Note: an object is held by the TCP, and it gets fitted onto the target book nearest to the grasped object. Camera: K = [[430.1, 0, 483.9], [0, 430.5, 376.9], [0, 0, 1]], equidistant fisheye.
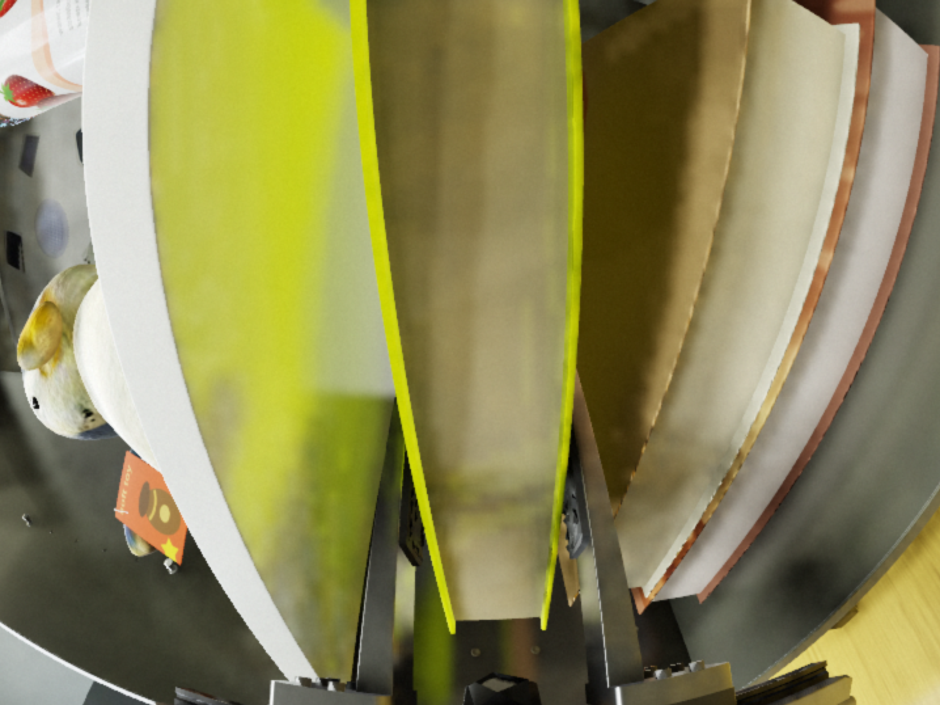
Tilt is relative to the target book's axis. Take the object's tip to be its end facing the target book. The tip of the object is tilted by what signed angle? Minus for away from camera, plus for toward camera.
+5°

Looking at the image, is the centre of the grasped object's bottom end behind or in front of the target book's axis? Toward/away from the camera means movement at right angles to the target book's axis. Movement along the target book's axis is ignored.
in front

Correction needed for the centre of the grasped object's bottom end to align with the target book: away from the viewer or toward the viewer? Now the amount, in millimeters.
12 mm away

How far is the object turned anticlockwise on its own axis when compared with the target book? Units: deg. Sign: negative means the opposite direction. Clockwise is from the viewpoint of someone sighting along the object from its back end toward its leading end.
+1

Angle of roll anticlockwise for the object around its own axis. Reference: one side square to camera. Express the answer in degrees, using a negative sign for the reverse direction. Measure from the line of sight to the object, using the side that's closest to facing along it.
-18

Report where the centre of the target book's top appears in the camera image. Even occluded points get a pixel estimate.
(584, 285)

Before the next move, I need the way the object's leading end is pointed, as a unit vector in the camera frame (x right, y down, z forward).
[1.00, -0.05, -0.01]

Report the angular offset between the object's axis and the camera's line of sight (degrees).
84

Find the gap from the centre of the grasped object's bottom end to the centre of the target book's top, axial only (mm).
26

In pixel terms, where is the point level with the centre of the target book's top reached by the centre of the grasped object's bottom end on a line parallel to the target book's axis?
(593, 284)
